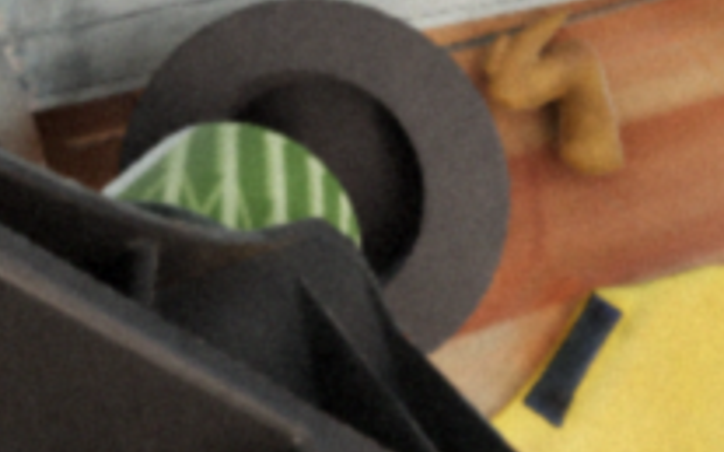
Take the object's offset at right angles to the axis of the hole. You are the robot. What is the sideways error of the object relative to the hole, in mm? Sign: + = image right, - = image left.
-12.7 mm

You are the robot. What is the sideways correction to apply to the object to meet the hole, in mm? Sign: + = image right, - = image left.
+12.7 mm

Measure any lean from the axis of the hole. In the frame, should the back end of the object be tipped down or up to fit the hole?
up

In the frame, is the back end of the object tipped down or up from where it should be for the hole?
down

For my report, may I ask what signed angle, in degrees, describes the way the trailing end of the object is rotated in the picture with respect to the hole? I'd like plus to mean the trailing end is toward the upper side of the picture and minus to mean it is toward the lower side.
-17°

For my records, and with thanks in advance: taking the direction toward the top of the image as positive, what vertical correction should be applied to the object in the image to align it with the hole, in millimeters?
+11.2 mm

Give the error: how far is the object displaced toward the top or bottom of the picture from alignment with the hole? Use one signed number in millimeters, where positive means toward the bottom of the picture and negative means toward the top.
+11.2 mm

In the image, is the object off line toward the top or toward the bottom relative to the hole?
Toward the bottom
